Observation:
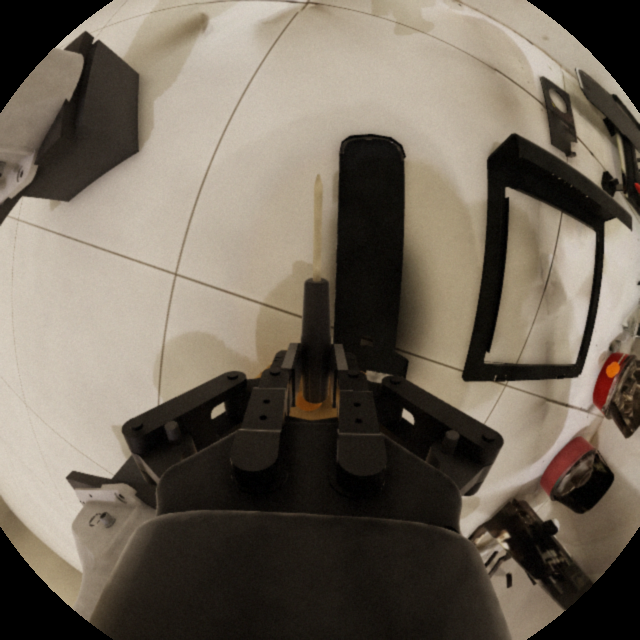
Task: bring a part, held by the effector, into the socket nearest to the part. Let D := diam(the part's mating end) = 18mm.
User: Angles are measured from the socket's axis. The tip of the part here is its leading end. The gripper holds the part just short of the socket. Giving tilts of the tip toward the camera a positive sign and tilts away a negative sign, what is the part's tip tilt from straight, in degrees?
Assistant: +7°

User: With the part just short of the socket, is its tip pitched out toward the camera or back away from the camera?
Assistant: Out toward the camera

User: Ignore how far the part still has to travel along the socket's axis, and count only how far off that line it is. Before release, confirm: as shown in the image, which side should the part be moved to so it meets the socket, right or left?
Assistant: Left

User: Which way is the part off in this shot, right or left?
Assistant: It's off to the right.
